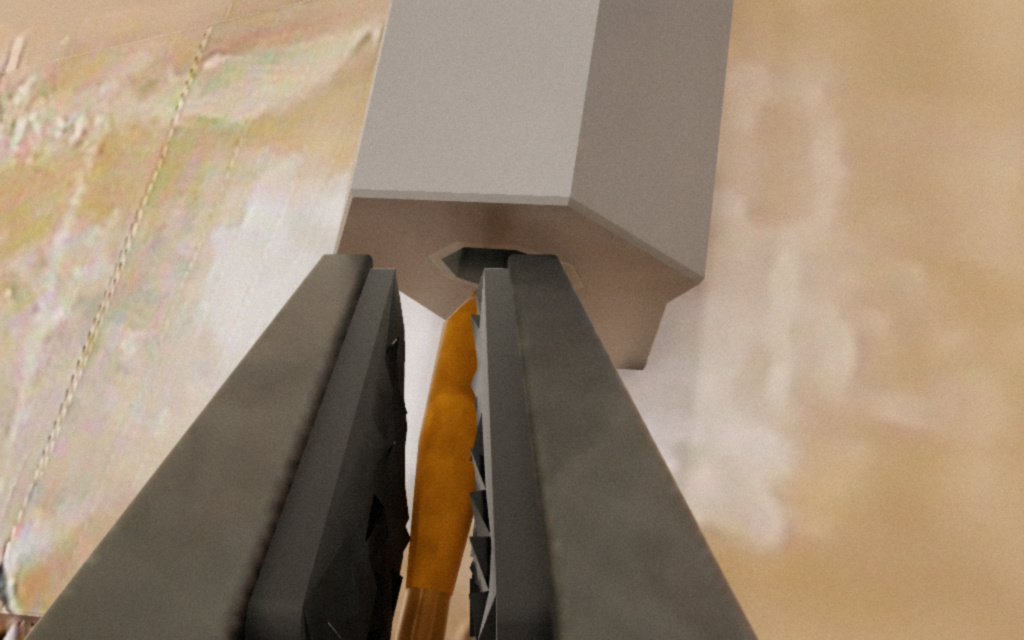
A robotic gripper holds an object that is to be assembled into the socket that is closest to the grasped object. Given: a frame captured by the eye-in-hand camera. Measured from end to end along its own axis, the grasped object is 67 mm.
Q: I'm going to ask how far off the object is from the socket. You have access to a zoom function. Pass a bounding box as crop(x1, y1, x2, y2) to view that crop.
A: crop(280, 140, 700, 560)
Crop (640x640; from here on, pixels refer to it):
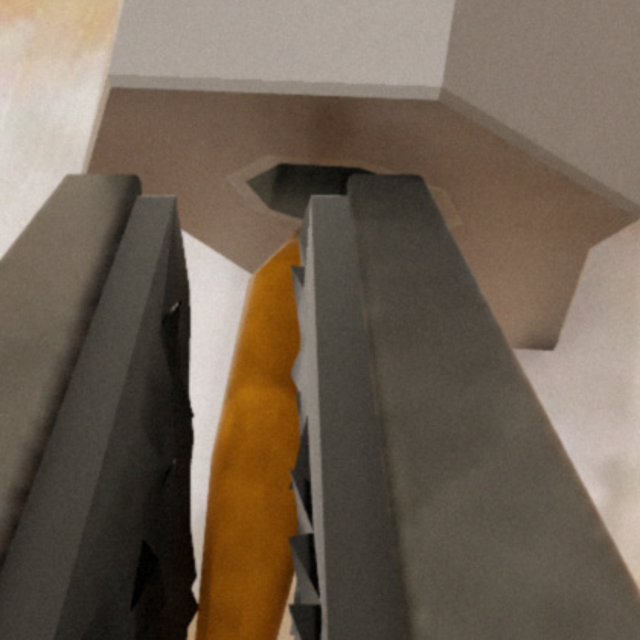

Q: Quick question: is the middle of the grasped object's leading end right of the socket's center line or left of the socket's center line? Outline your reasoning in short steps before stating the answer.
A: Leading end at (309, 219), socket at (345, 200)
Gap along the axis ≈ 0.4 mm
Pushed straight in, it lands at (310, 212)
Its miss has a component of 32.3 px left
Scale that way ≈ 15.68 px/mm
Offset = 32.3 / 15.68 = 2.1 mm
Final answer: left

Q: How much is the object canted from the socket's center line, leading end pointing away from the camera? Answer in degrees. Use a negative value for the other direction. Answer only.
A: 10
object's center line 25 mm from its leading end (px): (242, 600)
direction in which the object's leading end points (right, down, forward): [0.14, -0.89, 0.44]
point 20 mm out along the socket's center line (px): (291, 519)
